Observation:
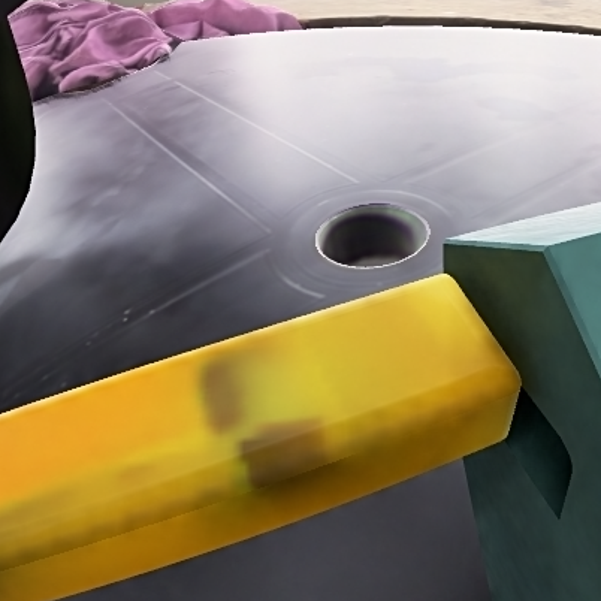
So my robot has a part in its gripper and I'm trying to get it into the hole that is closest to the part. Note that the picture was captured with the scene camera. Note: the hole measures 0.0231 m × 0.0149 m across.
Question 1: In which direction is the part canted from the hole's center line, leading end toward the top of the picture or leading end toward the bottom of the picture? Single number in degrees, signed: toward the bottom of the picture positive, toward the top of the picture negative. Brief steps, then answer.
Leading end at (485, 350)
50 mm back along its center line: (109, 465)
If it were straight, that would be at (113, 480)
The difference has a component of 15.6 px toward the top of the picture
At about 8.5 px/mm, that's 15.6 / 8.5 = 1.8 mm
Its rear end leans asin(1.8 / 50) = 2° that way, so its leading end points toward the bottom of the picture
Answer: 2

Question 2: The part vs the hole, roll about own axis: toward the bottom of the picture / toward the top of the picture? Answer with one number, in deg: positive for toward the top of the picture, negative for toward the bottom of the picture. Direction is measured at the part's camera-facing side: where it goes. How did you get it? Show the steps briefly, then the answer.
Across its leading end, its midline runs from (454, 298) to (520, 409)
Matched to the hole, that would run from (453, 304) to (521, 403)
So it's rolled about 7° toward the bottom of the picture
Answer: -7
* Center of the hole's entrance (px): (521, 427)
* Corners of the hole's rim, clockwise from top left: (483, 334), (575, 457), (559, 521), (480, 405)
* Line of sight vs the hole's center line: 69 degrees
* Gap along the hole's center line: 1.7 mm
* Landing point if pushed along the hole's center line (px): (496, 346)
